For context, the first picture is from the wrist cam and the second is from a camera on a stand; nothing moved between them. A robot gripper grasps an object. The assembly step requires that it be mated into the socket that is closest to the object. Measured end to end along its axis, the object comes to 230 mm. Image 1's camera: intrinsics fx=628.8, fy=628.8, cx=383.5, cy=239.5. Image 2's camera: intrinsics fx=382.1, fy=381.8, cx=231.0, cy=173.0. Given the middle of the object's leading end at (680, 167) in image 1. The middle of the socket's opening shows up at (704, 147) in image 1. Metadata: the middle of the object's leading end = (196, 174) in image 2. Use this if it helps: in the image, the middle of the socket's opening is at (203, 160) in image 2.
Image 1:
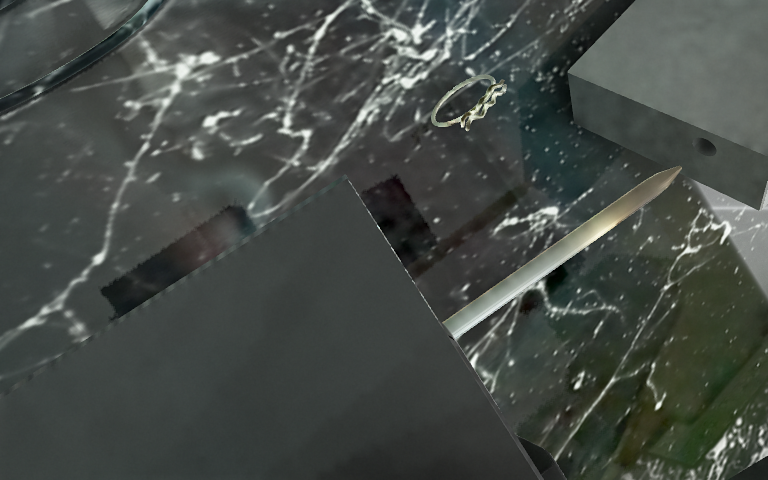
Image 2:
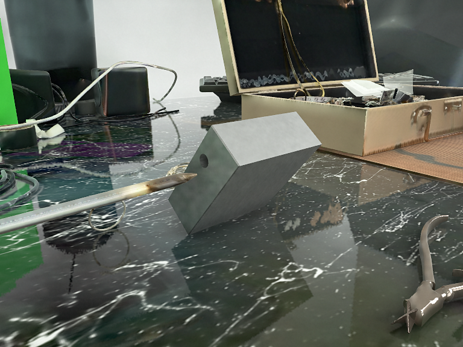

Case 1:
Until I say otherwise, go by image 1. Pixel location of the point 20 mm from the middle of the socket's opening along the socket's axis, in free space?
(654, 203)
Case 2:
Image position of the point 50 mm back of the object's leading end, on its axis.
(524, 278)
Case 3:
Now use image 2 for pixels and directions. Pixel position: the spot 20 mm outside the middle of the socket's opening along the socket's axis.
(165, 169)
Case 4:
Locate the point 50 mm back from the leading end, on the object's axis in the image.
(76, 205)
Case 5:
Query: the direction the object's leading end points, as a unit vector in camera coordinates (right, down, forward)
[0.85, -0.23, 0.47]
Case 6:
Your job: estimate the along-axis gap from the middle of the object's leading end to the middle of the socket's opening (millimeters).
5 mm
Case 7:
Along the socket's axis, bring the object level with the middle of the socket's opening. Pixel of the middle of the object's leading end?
(206, 172)
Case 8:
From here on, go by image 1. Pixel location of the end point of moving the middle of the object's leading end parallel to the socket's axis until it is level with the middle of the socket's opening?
(693, 153)
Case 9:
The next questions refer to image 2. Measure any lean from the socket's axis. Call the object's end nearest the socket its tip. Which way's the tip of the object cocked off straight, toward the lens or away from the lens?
Toward
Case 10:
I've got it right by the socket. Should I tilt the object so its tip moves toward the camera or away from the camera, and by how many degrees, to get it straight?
Tip away from the camera, 12°
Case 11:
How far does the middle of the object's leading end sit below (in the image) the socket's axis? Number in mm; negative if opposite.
+5
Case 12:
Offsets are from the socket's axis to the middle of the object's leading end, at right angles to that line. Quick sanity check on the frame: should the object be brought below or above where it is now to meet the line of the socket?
Above
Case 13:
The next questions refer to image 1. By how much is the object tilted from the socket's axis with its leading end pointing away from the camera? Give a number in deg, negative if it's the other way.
+2
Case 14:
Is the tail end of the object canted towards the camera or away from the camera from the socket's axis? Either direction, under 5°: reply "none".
none
